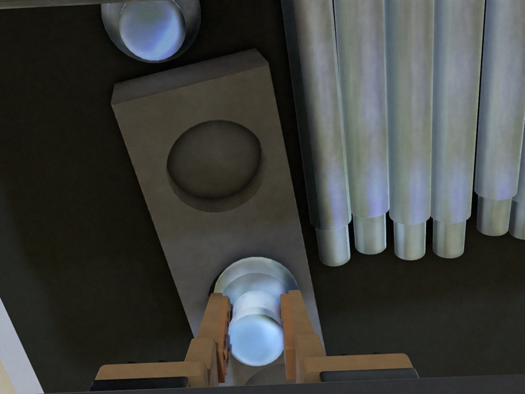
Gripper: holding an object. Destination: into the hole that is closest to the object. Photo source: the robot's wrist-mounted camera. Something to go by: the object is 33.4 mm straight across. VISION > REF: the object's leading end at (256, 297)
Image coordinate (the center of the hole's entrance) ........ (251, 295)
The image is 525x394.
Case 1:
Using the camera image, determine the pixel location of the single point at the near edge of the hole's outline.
(241, 260)
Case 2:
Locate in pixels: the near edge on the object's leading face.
(246, 257)
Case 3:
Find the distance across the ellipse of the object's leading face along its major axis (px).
86 px
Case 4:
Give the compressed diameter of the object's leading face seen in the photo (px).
78 px
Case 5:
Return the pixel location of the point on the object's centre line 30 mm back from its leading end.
(256, 335)
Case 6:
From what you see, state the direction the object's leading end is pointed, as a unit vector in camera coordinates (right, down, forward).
[-0.01, -0.25, 0.97]
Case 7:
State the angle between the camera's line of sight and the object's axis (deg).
25°
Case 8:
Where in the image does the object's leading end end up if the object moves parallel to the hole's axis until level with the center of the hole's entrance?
(253, 285)
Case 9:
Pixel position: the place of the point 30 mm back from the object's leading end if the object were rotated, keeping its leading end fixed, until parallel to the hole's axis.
(272, 350)
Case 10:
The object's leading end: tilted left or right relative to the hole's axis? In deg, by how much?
Right, 7°
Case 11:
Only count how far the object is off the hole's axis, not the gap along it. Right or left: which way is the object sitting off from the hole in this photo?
right
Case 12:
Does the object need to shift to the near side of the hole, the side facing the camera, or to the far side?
far
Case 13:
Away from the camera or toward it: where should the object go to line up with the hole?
Away from it
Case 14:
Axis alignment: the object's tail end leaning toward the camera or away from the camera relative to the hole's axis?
Toward
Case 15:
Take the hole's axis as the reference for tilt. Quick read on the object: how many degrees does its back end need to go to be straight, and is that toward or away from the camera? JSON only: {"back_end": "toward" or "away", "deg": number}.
{"back_end": "away", "deg": 14}
